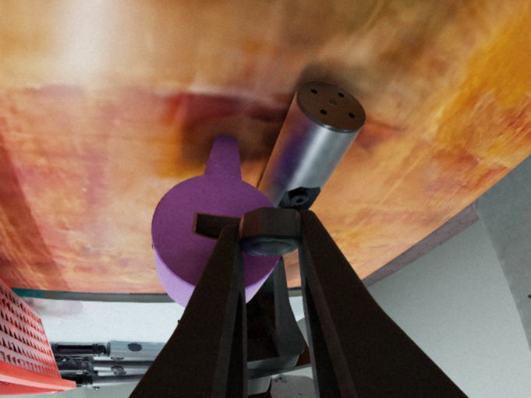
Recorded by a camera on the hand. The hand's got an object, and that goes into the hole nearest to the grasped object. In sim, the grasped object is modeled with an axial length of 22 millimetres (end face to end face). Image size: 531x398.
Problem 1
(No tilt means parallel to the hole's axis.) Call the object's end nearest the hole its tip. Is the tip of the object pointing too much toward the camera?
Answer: No

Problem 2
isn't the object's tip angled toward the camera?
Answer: no

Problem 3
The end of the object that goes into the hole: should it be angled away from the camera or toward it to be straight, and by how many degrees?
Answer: Toward the camera, 14.8°

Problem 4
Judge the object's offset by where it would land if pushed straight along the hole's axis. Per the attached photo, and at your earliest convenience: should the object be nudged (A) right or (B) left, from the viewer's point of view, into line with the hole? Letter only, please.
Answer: B

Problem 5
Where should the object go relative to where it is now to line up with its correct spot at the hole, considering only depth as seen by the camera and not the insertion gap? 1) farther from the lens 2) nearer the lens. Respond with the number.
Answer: 1

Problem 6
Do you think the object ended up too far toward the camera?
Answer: Yes

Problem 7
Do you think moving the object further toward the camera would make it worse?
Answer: Yes
